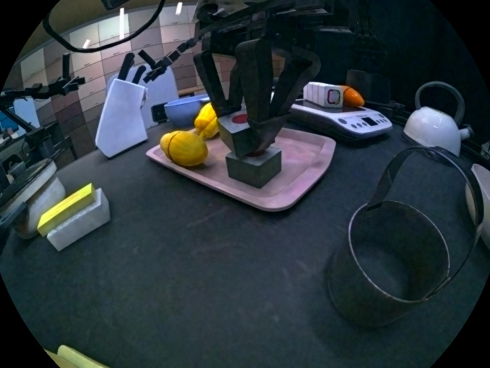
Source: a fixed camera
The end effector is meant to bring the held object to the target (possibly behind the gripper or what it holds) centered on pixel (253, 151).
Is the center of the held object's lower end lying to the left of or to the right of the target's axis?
Left
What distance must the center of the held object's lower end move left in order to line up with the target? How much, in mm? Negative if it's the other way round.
-4.9
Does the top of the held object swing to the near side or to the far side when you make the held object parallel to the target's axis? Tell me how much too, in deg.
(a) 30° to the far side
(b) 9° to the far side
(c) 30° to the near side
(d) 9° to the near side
b
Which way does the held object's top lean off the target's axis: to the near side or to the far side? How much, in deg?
Near side, 9°
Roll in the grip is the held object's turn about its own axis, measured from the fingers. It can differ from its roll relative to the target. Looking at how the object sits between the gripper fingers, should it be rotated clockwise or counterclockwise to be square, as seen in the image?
Counterclockwise
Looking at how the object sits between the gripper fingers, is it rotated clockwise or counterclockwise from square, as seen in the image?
Clockwise
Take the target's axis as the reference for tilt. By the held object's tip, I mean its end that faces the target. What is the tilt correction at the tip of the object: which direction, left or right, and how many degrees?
Left, 4°
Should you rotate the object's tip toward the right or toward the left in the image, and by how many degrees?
Toward the left, 4°
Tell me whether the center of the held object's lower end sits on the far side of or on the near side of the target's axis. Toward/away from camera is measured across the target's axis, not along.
Far side
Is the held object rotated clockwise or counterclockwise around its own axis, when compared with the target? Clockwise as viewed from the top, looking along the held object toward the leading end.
Clockwise
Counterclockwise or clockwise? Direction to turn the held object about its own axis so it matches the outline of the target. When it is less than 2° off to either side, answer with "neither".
Counterclockwise
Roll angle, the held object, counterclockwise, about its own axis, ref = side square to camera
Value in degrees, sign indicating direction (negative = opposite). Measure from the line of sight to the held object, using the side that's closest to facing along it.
22
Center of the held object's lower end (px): (247, 141)
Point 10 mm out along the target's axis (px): (252, 140)
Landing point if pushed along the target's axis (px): (247, 148)
